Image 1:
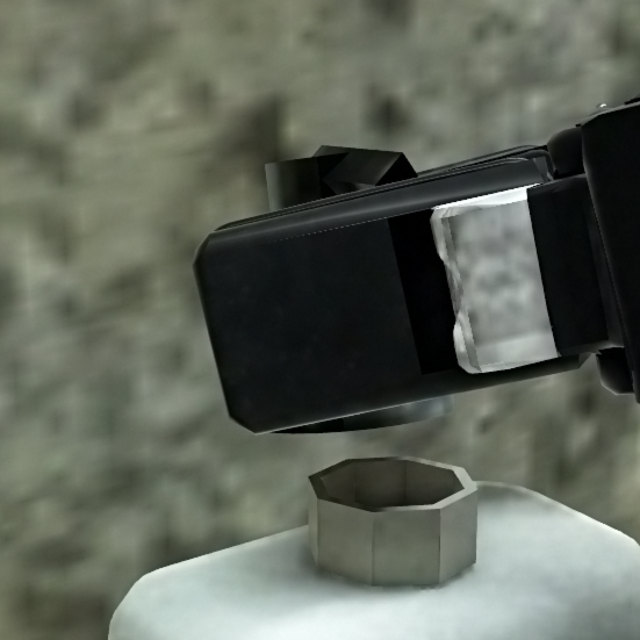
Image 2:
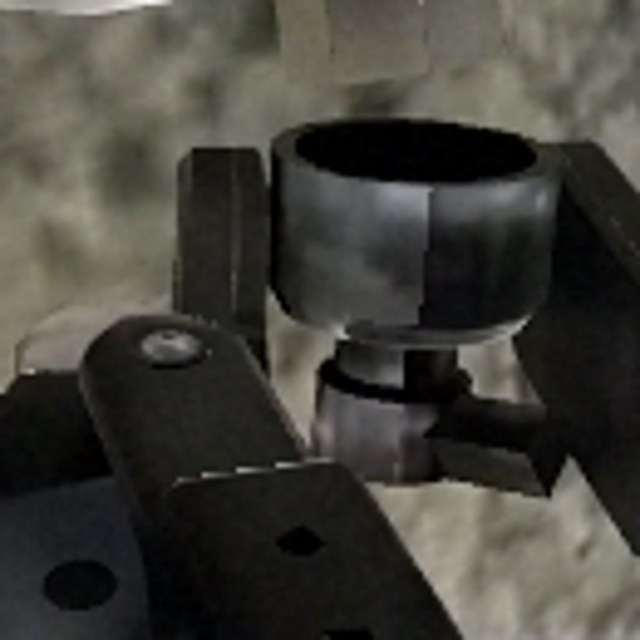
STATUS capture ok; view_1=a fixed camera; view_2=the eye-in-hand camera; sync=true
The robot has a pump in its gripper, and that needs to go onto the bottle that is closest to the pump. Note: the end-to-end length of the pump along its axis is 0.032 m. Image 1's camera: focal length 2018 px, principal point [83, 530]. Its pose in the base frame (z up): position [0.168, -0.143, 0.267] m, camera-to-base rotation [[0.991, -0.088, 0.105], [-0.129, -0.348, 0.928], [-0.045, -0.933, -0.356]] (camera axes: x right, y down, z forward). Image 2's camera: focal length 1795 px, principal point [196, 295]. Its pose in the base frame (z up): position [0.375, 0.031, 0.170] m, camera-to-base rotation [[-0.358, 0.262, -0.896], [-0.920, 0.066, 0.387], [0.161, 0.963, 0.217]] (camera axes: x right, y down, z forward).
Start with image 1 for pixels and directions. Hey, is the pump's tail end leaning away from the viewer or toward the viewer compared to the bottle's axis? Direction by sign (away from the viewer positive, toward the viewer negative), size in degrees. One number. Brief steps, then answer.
If it were straight, the pump would be seen about 72° from end-on
It's seen about 85° from end-on
Its tail end leans 85 - 72 = 13° away from the viewer, so its leading end points toward the viewer
Answer: +13
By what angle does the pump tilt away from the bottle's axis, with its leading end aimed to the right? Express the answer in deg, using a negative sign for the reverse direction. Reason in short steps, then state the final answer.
Leading end at [351, 421]
30 mm back along its center line: [320, 159]
If it were straight, that would be at [352, 161]
The difference has a component of 33.0 px to the left
At about 9.02 px/mm, that's 33.0 / 9.02 = 3.7 mm
Its tail end leans asin(3.7 / 30) = 7° that way, so its leading end points to the right
Answer: +7
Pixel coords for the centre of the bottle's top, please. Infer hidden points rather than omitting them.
[391, 483]
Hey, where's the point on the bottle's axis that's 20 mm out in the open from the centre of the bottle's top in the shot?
[393, 316]
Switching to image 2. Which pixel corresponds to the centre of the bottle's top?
[403, 64]
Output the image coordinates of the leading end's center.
[415, 143]
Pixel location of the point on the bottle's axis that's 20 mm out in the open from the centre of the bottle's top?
[434, 292]
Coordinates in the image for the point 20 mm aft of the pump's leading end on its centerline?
[395, 353]
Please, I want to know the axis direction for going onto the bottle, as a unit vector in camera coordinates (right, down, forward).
[-0.16, -0.96, -0.22]
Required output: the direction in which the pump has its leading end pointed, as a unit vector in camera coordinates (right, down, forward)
[0.04, -0.93, -0.36]
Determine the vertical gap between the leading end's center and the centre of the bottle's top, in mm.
7.6
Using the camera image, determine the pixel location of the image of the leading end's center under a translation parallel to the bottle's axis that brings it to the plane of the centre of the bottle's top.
[403, 58]
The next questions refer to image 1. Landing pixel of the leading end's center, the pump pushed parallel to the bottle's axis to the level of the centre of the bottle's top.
[351, 483]
